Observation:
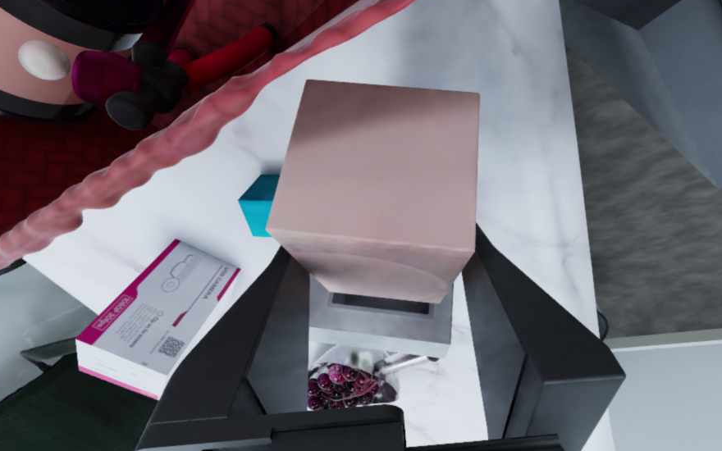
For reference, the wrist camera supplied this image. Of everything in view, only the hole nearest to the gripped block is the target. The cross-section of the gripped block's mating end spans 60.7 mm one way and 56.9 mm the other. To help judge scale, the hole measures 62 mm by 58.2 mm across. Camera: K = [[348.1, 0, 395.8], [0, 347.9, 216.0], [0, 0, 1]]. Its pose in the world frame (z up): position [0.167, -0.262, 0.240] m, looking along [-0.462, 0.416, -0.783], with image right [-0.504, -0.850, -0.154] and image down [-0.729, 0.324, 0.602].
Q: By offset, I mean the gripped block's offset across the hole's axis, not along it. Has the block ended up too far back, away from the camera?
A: No
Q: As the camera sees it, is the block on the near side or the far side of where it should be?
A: the near side
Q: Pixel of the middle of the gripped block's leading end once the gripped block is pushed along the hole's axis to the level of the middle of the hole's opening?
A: (393, 272)
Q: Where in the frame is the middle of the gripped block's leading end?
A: (390, 248)
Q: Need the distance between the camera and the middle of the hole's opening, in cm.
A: 23.6 cm
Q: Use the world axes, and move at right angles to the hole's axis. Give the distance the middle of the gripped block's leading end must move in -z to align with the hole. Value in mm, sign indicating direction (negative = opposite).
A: 3.8
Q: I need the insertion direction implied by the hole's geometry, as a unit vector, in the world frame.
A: [-0.80, 0.49, -0.36]
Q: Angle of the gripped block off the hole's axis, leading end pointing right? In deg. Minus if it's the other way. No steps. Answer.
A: -1
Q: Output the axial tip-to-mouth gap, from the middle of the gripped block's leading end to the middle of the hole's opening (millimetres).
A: 36.8 mm
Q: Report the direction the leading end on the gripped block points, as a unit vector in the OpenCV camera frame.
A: [0.01, 0.38, 0.93]
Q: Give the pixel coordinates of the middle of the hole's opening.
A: (386, 266)
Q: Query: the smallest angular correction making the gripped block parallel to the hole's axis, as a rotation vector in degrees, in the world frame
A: [4, 8, 3]
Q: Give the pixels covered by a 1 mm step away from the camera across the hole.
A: 1.4
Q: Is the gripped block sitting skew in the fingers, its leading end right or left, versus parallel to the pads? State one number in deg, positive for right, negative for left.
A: 0
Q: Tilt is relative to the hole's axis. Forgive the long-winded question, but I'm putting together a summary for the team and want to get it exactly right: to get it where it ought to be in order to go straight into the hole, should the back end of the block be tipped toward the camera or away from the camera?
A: Away
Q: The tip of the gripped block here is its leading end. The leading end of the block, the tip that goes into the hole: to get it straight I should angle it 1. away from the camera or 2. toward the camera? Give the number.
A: 2
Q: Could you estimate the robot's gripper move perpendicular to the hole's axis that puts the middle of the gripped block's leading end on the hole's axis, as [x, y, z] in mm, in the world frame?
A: [4.1, 3.9, -3.8]
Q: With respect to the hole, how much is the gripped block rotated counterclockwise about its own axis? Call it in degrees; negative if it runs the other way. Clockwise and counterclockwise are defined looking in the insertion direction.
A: 1
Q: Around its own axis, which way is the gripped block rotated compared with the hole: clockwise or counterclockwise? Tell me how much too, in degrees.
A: counterclockwise, 1°
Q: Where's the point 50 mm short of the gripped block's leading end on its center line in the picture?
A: (386, 214)
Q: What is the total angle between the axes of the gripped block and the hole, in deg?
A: 9°
